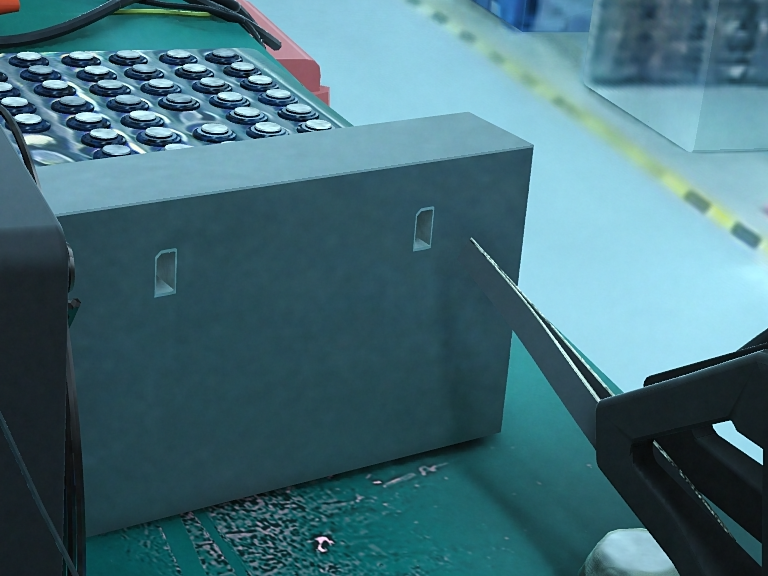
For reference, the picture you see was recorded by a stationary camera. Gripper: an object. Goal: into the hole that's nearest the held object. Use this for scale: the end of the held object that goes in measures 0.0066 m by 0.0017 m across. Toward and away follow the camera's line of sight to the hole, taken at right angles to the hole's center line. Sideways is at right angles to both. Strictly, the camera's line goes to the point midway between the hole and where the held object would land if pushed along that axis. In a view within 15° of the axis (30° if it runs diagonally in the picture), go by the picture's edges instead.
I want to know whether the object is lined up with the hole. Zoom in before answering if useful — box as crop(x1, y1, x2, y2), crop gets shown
crop(340, 130, 550, 340)
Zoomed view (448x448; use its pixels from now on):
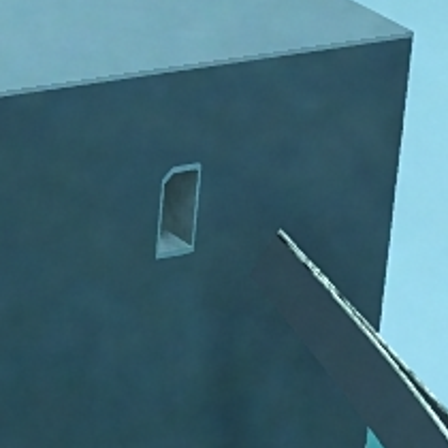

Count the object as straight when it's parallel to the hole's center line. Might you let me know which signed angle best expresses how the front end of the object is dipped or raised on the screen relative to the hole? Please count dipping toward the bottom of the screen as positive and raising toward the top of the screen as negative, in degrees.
-17°

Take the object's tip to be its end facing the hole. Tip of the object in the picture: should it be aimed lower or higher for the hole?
lower

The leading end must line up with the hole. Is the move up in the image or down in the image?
down

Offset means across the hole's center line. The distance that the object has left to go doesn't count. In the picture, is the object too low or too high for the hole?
It's too high in the picture.

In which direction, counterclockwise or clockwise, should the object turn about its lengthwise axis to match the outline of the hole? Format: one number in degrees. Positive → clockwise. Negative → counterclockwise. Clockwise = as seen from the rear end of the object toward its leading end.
-15

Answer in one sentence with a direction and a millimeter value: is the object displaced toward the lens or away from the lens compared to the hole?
It is displaced 1 mm toward the lens.

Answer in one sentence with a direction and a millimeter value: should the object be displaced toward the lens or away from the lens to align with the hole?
It should be displaced 1 mm away from the lens.

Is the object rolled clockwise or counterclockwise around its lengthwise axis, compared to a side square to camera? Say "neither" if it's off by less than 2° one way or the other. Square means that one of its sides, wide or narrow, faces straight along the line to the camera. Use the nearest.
counterclockwise

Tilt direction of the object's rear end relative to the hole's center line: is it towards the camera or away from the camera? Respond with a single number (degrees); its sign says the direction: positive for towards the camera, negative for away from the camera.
-13

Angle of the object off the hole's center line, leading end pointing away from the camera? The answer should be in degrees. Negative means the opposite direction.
-13
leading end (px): (264, 250)
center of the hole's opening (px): (178, 210)
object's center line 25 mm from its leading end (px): (389, 410)
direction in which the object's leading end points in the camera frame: [-0.49, -0.68, 0.55]
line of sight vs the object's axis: 57°
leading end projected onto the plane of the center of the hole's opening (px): (178, 197)
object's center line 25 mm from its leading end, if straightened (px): (405, 337)
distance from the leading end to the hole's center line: 2 mm
